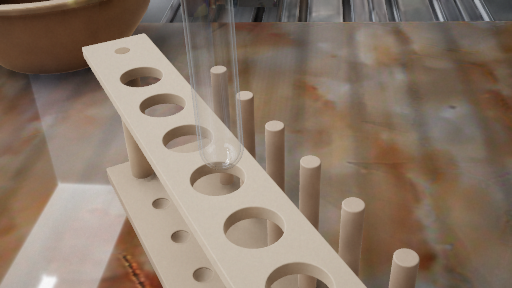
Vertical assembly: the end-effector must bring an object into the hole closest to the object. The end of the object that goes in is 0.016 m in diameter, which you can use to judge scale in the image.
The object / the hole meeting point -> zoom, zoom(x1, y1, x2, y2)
zoom(110, 70, 320, 280)
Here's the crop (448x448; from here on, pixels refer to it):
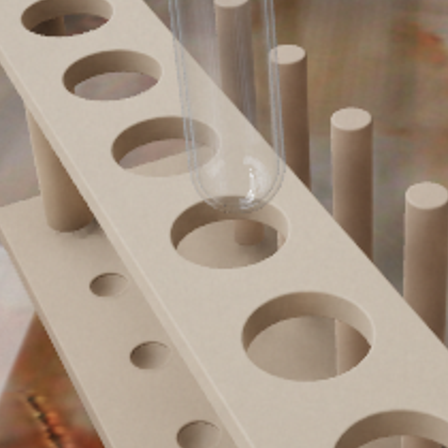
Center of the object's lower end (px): (241, 205)
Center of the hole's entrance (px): (230, 230)
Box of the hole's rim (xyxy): [171, 195, 288, 267]
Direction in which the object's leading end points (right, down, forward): [0.05, 0.85, 0.53]
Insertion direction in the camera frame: [0.03, 0.82, 0.57]

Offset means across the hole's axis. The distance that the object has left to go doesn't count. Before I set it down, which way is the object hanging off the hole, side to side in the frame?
Right

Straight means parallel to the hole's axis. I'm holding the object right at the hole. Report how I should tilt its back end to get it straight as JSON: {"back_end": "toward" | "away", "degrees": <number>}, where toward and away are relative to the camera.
{"back_end": "toward", "degrees": 3}

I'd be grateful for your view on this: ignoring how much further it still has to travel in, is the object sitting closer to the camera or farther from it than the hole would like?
farther
